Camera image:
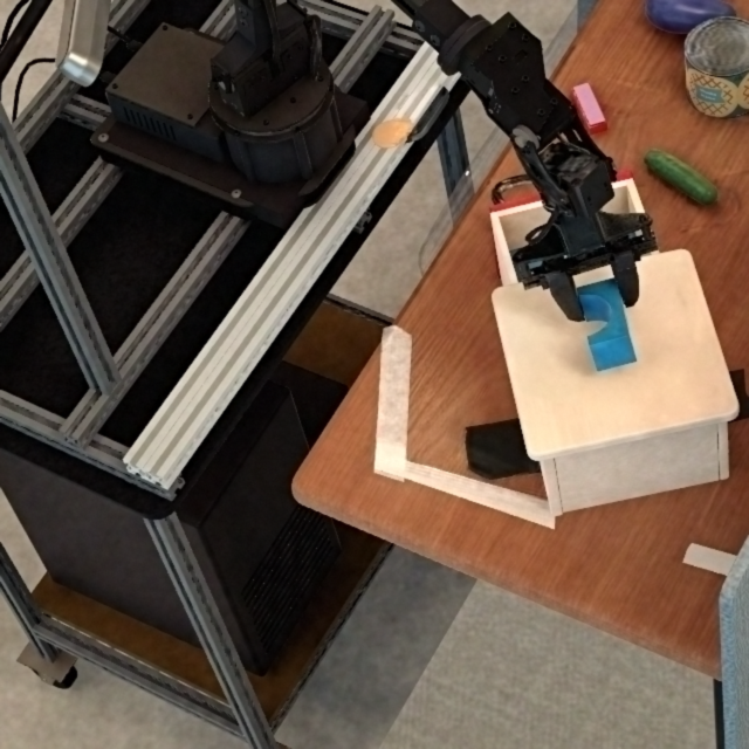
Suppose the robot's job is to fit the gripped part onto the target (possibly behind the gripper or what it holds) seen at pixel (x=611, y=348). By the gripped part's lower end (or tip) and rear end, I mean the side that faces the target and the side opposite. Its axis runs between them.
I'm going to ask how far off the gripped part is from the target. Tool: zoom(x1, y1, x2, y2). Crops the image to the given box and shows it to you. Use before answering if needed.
zoom(359, 180, 749, 570)
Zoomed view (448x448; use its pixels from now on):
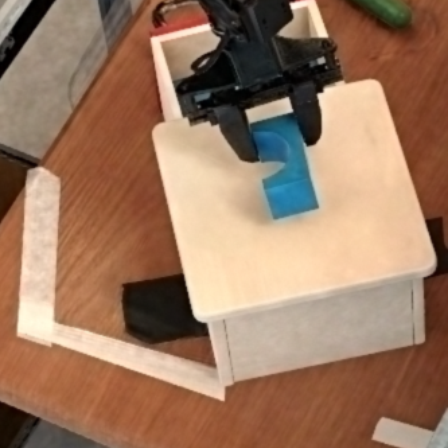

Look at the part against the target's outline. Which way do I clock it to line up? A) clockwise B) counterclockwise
B

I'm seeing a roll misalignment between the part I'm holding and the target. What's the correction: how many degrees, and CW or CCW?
2° CCW

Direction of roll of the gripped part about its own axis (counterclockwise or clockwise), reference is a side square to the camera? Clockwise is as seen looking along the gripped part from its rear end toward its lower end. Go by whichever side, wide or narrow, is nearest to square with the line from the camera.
Clockwise

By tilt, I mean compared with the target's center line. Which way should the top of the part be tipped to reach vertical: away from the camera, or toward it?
toward

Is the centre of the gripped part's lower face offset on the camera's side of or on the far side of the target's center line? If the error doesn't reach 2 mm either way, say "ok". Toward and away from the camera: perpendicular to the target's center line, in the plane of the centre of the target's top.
ok

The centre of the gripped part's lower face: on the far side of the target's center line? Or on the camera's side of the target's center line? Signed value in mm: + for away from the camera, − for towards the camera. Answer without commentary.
-1.2

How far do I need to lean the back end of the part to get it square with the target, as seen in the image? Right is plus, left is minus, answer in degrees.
8°

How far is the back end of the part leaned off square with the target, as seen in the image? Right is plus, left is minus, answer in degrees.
-8°

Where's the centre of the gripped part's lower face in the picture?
(289, 180)

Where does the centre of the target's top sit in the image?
(290, 192)

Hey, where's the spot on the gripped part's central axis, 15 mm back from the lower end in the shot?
(284, 164)

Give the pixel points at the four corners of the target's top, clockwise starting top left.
(150, 123), (380, 74), (438, 266), (194, 317)

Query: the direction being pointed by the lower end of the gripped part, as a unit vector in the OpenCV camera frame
[0.28, 0.65, 0.70]

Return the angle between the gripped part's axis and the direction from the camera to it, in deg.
44

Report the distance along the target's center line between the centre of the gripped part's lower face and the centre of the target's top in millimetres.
15.1 mm

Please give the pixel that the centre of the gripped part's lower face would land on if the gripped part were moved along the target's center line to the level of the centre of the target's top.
(290, 194)

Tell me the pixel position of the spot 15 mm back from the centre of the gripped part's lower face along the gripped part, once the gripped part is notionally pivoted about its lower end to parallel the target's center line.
(287, 166)
